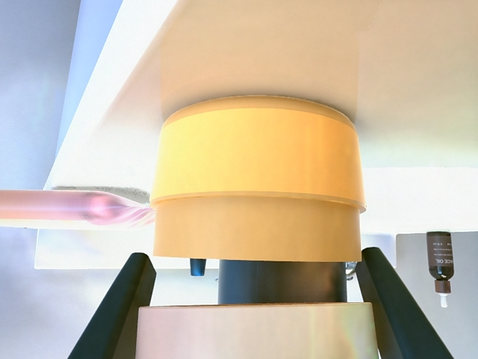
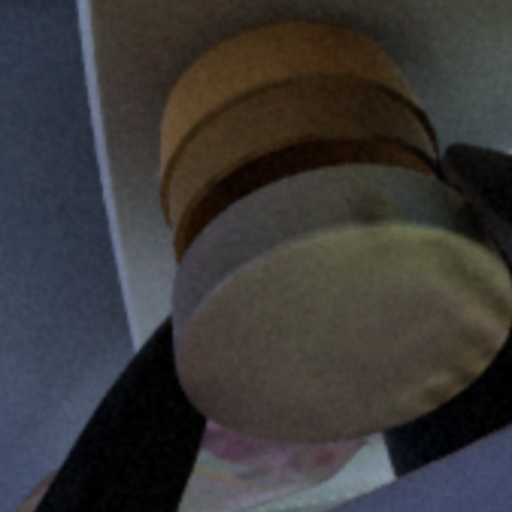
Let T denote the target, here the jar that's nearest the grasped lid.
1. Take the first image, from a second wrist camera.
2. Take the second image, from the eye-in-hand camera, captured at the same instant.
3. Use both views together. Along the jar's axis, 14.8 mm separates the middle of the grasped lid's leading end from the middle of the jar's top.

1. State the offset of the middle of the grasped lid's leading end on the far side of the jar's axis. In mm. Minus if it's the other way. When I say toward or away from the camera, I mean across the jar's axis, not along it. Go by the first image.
2.8
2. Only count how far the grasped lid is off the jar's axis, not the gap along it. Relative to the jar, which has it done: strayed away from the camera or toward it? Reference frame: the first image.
away
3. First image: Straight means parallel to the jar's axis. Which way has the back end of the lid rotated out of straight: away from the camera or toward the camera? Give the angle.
Toward the camera, 7.5°
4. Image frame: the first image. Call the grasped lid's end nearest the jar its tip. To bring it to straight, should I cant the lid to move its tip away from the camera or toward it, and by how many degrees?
Tip toward the camera, 7.5°
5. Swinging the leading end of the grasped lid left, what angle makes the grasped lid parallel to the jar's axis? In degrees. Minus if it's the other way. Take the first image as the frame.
-2.8
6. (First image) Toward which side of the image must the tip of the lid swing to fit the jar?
Right
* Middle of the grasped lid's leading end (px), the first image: (254, 304)
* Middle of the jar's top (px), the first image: (255, 257)
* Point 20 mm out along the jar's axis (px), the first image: (254, 323)
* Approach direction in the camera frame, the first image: [0.02, -0.98, 0.20]
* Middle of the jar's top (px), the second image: (316, 236)
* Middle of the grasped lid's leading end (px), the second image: (335, 294)
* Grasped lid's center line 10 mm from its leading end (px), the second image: (345, 328)
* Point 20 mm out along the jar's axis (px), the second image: (335, 308)
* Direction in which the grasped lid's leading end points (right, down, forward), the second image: [-0.25, -0.68, 0.69]
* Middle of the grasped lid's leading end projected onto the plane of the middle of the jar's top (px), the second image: (320, 242)
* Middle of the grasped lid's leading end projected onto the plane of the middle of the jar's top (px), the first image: (254, 257)
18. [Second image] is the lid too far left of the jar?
no
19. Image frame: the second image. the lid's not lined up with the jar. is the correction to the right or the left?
to the left
